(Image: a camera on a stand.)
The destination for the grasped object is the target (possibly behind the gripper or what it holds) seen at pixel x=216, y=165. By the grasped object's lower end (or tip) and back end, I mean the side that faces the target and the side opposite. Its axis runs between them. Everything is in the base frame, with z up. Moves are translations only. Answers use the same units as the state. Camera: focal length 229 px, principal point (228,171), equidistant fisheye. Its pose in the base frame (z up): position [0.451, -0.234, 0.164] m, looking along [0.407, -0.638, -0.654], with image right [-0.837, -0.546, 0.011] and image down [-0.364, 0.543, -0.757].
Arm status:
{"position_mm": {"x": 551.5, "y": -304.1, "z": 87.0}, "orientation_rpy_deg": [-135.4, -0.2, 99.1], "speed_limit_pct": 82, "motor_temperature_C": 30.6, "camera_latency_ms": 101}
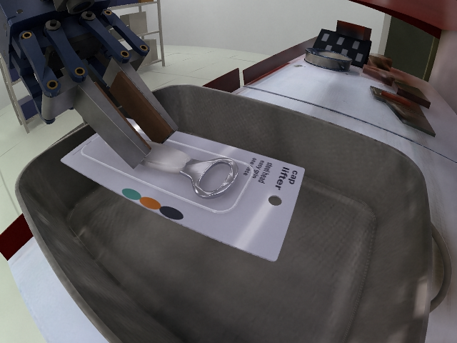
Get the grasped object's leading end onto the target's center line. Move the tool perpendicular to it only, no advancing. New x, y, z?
{"x": 531.2, "y": -329.2, "z": 87.0}

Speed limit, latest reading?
82%
